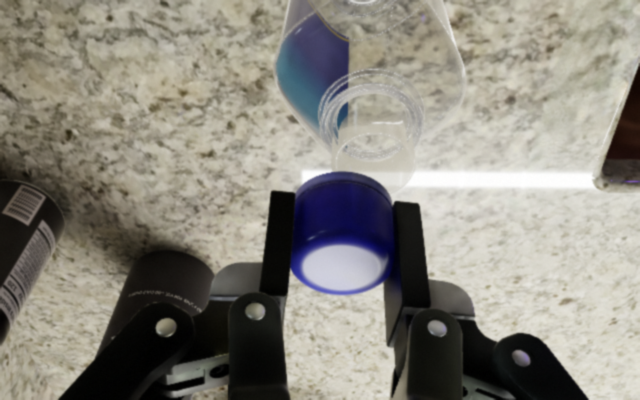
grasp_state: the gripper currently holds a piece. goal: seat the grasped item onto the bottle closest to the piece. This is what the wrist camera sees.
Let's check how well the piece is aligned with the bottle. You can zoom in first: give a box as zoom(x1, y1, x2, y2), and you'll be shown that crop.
zoom(230, 80, 500, 350)
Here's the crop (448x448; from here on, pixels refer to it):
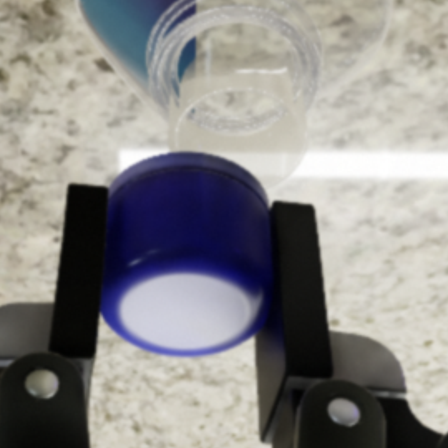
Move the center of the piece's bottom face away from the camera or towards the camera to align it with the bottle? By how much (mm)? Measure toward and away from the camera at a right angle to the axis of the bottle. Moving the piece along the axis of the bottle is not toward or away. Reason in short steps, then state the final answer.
Leading end at (185, 212), bottle at (237, 141)
Gap along the axis ≈ 6.4 mm
Pushed straight on, it lands at (186, 189)
Its miss has a component of 47.9 px away from the camera
Scale that way ≈ 4.24 px/mm
Offset = 47.9 / 4.24 = 11.3 mm
Answer: towards, 11.3 mm
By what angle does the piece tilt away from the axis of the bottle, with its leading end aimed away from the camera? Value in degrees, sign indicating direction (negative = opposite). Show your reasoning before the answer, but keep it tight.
If it were straight, the piece would be seen about 41° from end-on
It's seen about 46° from end-on
Its tail end leans 46 - 41 = 5° away from the camera, so its leading end points towards the camera
Answer: -5
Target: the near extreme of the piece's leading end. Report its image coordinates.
(183, 150)
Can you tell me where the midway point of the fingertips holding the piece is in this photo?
(185, 230)
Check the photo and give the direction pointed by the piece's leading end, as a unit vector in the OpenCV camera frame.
[0.03, -0.71, 0.70]
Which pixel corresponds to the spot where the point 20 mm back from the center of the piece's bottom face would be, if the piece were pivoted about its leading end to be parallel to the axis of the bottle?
(183, 291)
